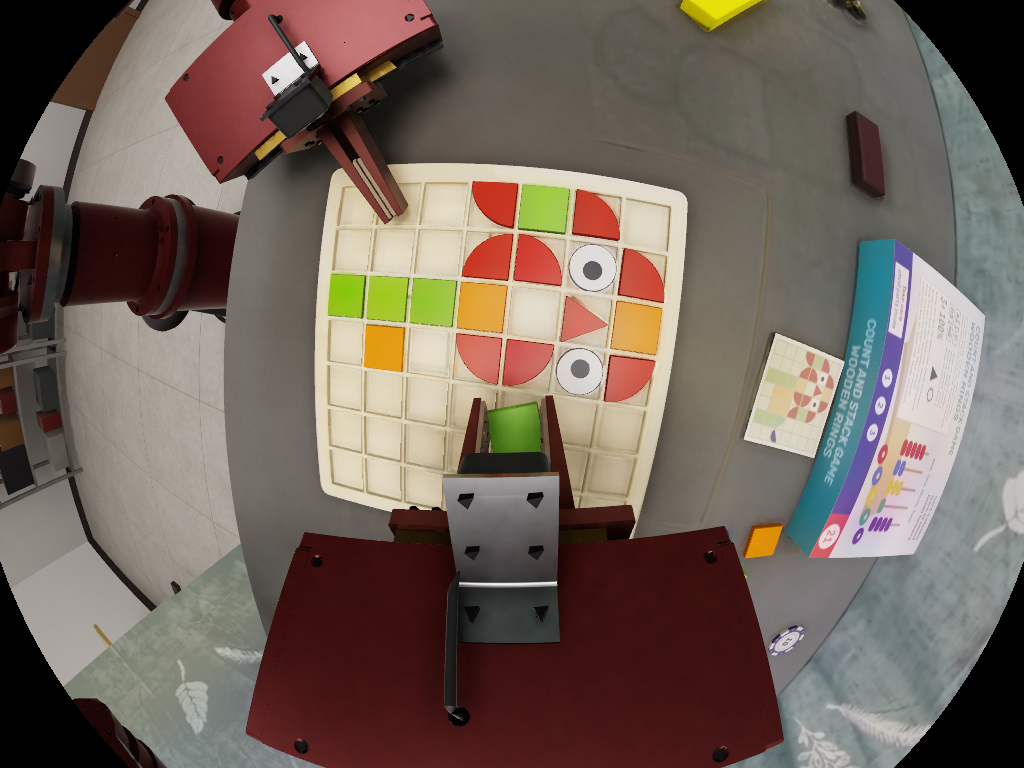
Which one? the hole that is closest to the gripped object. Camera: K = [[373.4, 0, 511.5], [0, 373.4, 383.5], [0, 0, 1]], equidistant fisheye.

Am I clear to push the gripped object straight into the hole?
No. Swing the gripped object's back end 4 deg to the left, pivoting on its leading end. Twist it 18 deg clockwise, as seen from its back end. Then guide it straight in.

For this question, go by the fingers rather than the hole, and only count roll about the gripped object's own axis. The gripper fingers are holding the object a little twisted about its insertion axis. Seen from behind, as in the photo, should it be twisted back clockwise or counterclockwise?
Clockwise

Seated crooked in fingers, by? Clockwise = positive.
-9°
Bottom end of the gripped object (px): (516, 430)
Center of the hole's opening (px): (521, 417)
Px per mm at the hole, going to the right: 1.8
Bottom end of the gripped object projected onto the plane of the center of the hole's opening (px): (520, 417)
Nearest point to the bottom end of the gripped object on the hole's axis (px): (516, 430)
